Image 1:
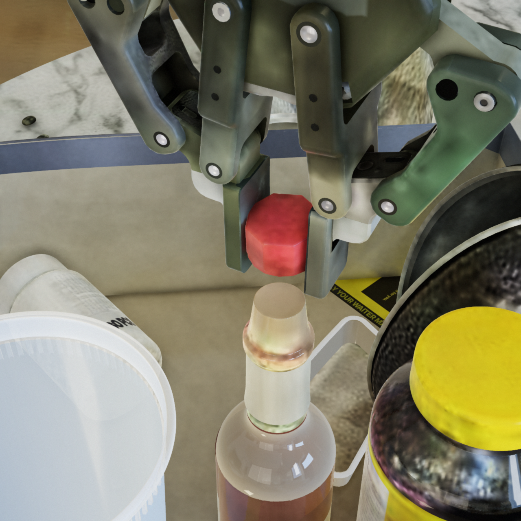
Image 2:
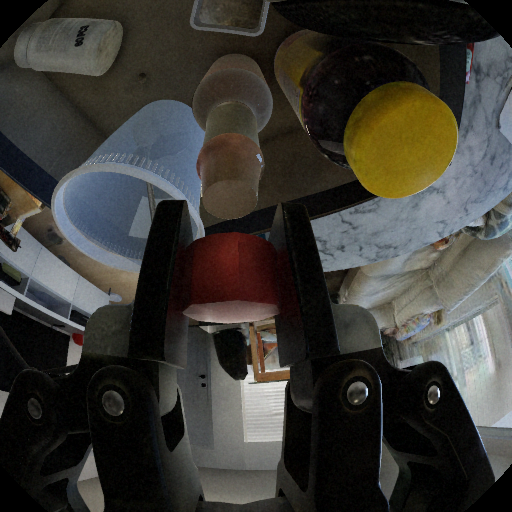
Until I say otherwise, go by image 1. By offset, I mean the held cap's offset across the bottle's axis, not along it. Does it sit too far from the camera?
Yes.
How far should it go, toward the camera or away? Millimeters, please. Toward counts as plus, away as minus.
+1.5 mm
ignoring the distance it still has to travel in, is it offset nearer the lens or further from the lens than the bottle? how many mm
further from the lens, 1.5 mm
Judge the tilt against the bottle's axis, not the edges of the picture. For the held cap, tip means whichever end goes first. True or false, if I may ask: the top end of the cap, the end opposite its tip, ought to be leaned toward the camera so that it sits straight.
False
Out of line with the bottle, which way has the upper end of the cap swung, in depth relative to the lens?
Toward the lens
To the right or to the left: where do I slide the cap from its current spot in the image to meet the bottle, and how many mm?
To the left, 1.0 mm
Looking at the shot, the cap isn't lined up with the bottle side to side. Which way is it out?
Right
